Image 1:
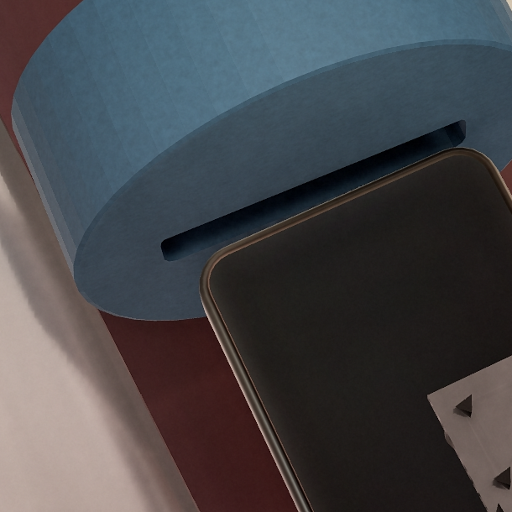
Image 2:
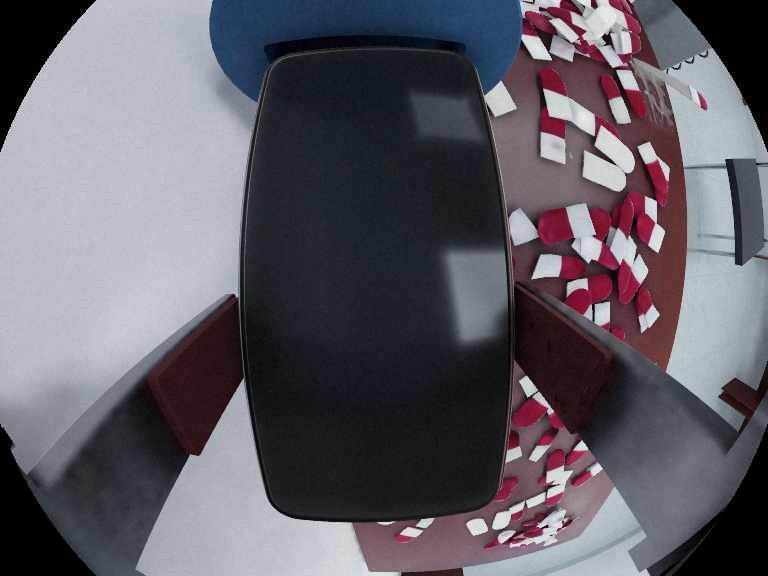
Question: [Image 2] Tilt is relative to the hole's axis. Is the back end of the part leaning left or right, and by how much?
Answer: Right, 2°

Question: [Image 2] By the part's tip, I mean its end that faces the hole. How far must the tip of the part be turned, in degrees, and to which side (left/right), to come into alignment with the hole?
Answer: 2 degrees, right

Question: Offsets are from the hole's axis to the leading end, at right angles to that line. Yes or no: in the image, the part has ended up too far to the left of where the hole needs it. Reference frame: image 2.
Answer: No

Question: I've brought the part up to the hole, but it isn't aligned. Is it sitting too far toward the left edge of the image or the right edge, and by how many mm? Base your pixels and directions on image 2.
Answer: The right edge, 2.7 mm
